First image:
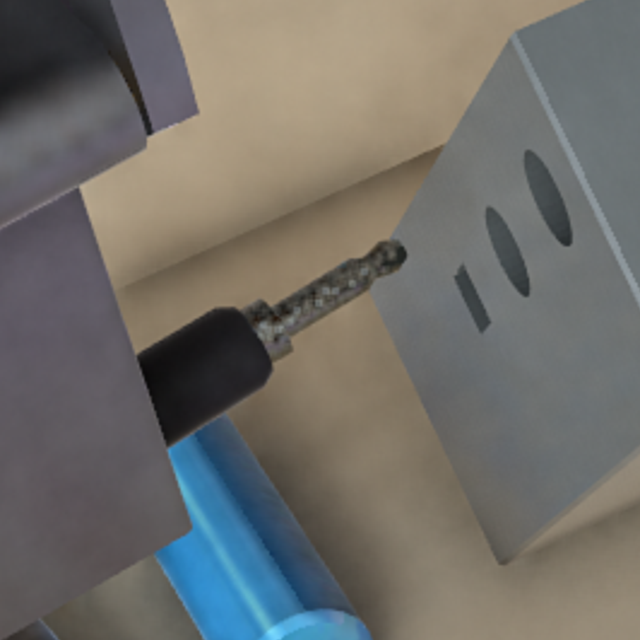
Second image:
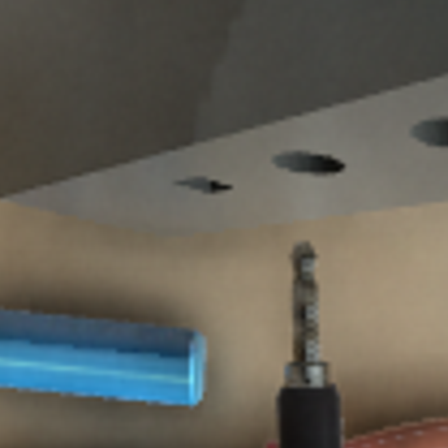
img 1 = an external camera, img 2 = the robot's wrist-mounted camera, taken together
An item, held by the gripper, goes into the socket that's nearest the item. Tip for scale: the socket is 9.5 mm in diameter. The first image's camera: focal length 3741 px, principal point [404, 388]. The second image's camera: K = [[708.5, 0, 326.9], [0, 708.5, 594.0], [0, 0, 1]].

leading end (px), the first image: [403, 247]
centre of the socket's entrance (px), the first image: [507, 251]
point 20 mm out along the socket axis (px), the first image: [320, 335]
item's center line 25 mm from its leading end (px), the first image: [181, 383]
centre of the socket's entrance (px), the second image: [308, 164]
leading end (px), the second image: [302, 241]
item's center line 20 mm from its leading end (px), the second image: [308, 407]
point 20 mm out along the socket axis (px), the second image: [298, 330]
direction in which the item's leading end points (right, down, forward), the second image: [-0.03, -0.93, -0.37]
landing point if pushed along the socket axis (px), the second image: [308, 150]
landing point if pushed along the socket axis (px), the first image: [496, 206]
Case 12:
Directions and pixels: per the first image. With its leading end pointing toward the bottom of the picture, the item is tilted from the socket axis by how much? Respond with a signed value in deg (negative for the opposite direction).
-7
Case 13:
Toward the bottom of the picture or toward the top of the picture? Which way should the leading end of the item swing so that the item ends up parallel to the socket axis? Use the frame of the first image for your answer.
down
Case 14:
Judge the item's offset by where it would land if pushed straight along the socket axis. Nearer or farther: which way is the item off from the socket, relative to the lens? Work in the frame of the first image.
Nearer
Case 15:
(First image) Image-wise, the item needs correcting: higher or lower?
Lower
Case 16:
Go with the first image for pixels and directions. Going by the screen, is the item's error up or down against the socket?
The error is up on the screen.
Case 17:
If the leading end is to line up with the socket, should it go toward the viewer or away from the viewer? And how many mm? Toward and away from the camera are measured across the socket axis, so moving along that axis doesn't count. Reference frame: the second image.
away, 6 mm
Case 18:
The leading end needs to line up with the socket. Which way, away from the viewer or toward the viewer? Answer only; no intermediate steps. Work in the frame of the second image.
away
